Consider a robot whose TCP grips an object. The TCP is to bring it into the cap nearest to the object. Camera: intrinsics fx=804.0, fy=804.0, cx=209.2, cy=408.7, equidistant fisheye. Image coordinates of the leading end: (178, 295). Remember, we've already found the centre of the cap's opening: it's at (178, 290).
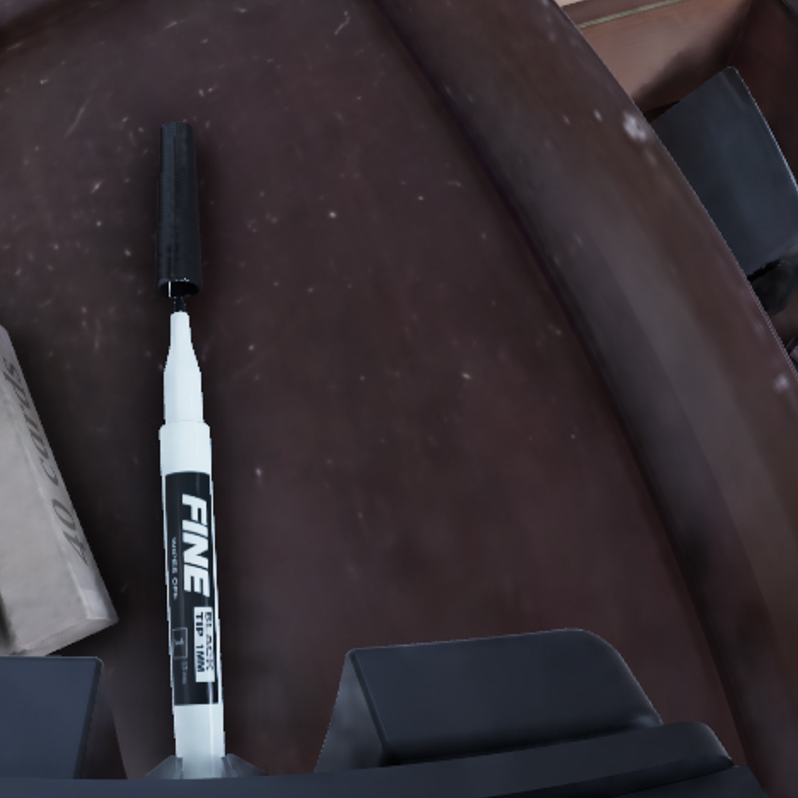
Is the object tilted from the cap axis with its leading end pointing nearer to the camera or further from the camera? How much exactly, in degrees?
Further, 4 degrees
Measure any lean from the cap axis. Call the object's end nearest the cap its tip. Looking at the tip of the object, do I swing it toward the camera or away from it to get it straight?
Toward
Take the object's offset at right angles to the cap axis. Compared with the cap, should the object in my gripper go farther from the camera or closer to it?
It should go closer to the camera.
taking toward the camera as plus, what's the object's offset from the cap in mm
-1.9 mm
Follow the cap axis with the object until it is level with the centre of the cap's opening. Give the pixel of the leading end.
(178, 293)
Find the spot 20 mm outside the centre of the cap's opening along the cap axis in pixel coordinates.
(179, 370)
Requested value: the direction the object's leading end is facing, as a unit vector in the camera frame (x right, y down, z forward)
[-0.05, -0.93, 0.35]
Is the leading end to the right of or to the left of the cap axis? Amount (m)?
Right, 0.0001 m
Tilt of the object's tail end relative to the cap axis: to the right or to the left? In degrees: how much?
Right, 1 degree
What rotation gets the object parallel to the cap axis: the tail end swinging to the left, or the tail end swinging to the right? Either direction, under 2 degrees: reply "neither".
neither
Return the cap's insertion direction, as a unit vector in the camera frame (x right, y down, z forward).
[-0.03, -0.96, 0.28]
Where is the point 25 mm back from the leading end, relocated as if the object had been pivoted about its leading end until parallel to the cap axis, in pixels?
(180, 396)
